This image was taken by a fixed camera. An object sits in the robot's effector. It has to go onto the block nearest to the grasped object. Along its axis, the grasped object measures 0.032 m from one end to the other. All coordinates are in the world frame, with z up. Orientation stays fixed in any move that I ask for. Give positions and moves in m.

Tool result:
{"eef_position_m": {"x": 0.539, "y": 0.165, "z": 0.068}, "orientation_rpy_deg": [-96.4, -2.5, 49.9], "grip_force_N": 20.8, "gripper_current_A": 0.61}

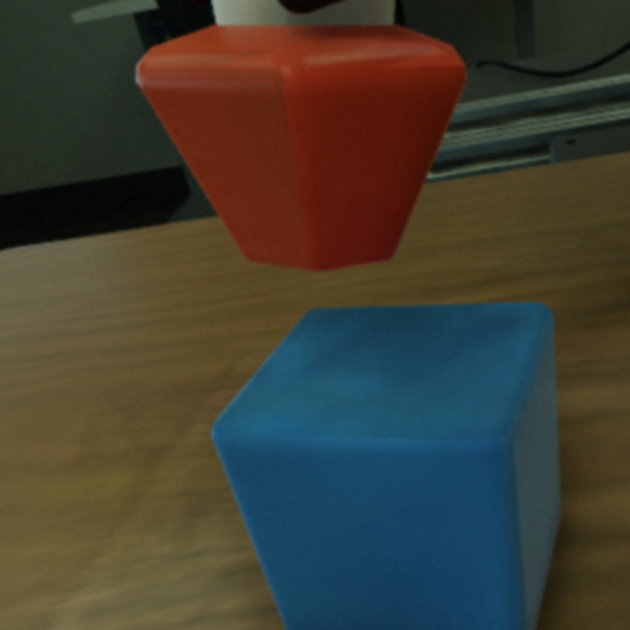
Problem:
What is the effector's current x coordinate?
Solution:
0.539

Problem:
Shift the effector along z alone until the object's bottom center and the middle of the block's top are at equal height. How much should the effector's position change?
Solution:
{"x": 0.000, "y": 0.000, "z": -0.011}
